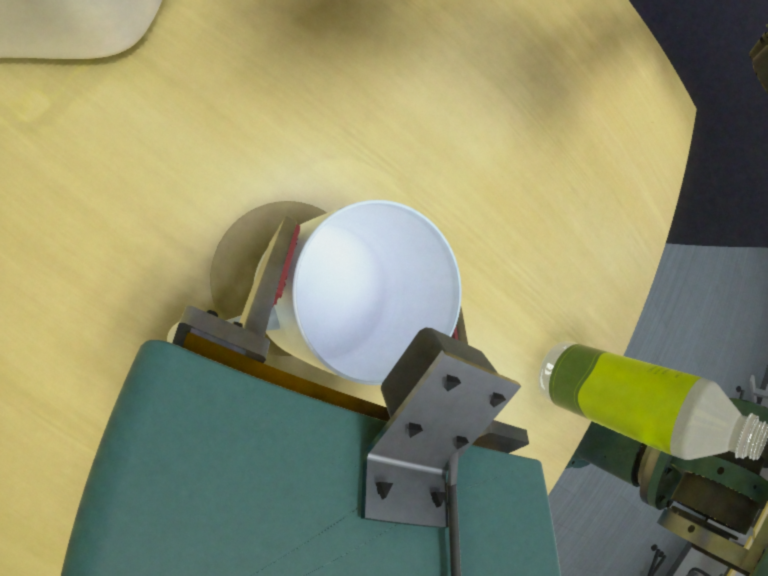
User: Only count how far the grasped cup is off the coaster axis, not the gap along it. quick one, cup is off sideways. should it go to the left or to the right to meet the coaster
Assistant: to the left

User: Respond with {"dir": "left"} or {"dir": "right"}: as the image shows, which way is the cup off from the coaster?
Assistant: {"dir": "right"}

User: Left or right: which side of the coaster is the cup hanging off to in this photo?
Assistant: right

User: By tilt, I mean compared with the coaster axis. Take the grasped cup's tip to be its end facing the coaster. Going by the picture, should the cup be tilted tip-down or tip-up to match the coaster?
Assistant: tip-up

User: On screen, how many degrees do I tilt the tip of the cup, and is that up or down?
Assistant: 6°, up

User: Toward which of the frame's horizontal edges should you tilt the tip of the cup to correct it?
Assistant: Toward the top edge

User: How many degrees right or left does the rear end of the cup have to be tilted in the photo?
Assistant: 3° left.

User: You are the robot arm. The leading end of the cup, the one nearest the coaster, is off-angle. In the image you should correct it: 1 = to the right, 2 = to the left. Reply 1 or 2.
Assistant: 1

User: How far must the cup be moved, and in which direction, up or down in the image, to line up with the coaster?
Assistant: 7.2 mm up
